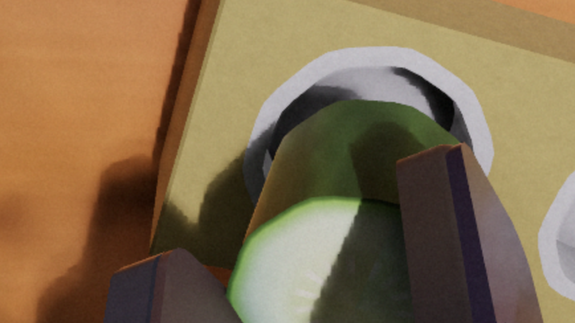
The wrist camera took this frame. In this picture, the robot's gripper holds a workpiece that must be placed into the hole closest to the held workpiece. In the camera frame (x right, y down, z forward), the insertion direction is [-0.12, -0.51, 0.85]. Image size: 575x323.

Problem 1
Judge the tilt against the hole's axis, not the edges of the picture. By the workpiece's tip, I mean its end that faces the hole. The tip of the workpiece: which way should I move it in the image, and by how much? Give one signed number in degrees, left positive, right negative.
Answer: 13°
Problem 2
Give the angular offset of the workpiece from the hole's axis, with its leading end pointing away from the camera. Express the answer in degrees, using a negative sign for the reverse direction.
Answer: 4
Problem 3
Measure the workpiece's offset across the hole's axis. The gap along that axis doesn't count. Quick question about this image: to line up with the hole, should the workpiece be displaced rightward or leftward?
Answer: It should be displaced rightward.
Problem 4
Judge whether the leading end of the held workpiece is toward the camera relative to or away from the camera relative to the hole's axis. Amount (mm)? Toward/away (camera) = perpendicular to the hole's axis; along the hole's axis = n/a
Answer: 2.8 mm toward
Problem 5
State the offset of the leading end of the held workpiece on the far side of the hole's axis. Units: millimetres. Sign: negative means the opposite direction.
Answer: -2.8
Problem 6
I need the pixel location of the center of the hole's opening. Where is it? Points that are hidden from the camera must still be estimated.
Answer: (368, 161)
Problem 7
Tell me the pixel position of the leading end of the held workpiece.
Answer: (373, 198)
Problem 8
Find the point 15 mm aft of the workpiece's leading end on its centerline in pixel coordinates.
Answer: (361, 265)
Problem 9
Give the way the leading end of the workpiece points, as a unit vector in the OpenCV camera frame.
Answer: [0.12, -0.49, 0.87]
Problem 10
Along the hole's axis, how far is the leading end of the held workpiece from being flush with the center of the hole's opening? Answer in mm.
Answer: 13.6 mm
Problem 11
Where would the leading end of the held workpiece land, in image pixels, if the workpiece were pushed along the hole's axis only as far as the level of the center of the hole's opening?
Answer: (360, 147)
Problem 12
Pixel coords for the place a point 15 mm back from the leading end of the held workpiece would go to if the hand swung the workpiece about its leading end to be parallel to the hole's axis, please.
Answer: (390, 268)
